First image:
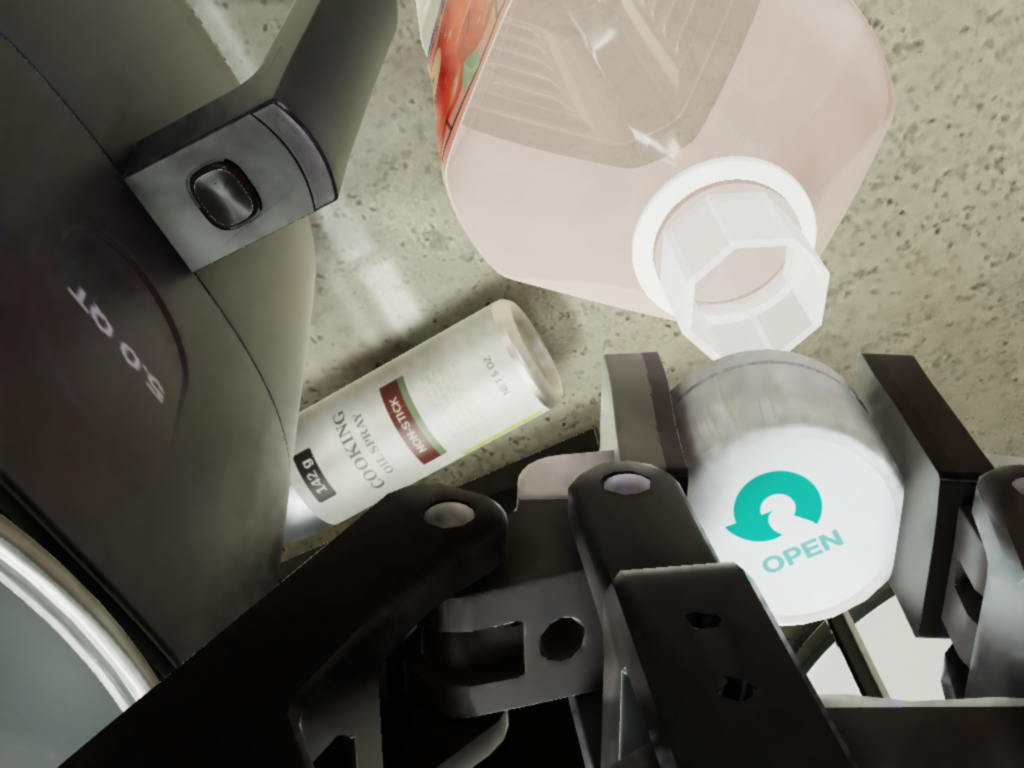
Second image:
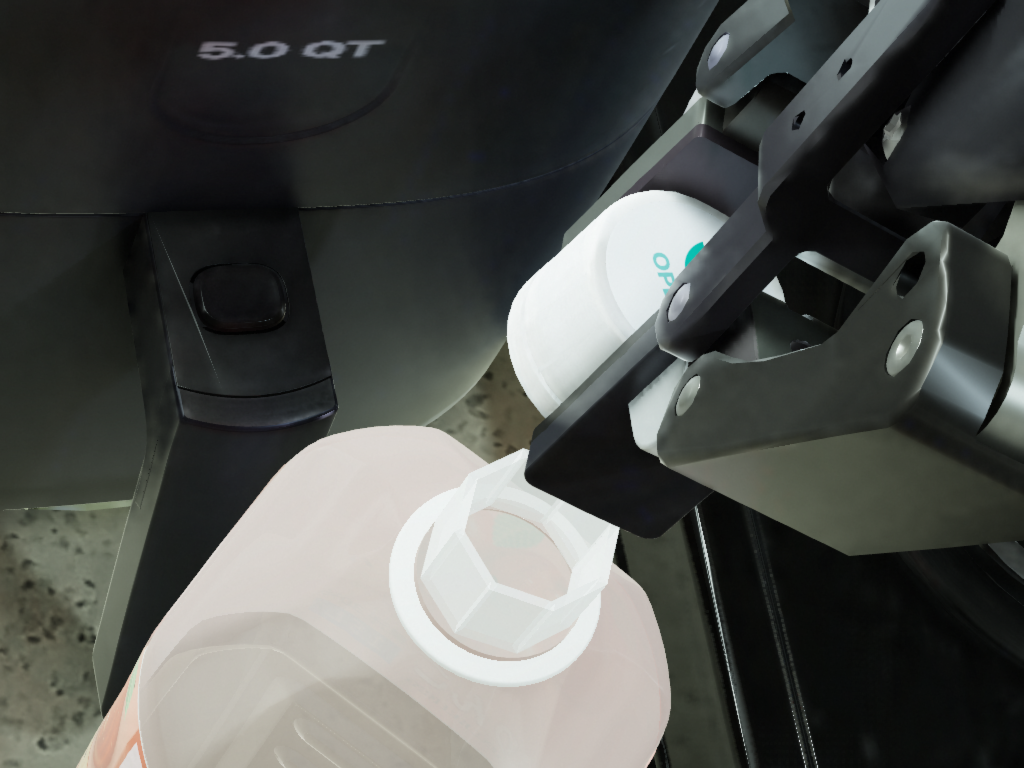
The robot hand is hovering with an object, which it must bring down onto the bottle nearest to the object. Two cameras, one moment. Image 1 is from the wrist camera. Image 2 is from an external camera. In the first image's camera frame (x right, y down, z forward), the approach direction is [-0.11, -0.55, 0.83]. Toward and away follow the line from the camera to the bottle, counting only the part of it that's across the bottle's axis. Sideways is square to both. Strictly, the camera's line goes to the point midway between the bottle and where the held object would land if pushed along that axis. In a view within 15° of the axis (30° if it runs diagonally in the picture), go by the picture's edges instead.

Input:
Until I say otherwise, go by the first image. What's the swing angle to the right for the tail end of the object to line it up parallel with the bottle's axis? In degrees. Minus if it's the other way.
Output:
3
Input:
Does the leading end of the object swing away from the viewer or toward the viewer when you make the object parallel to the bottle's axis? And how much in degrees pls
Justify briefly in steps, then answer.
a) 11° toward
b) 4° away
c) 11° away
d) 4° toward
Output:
If it were straight, the object would be seen about 41° from end-on
It's seen about 30° from end-on
Its tail end leans 41 - 30 = 11° toward the viewer, so its leading end points away from the viewer
=> a
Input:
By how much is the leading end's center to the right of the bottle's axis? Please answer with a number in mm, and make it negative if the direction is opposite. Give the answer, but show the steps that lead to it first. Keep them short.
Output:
Leading end at [757, 452], bottle at [755, 304]
Gap along the axis ≈ 34.1 mm
Pushed straight on, it lands at [698, 326]
Its miss has a component of 60.7 px to the left
Scale that way ≈ 6.25 px/mm
Offset = 60.7 / 6.25 = 9.7 mm
=> -9.7
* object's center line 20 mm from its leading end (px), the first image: [782, 528]
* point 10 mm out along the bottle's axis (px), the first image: [773, 336]
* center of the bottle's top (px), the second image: [537, 528]
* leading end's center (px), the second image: [607, 362]
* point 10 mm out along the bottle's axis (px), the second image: [560, 500]
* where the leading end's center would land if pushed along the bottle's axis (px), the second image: [527, 466]
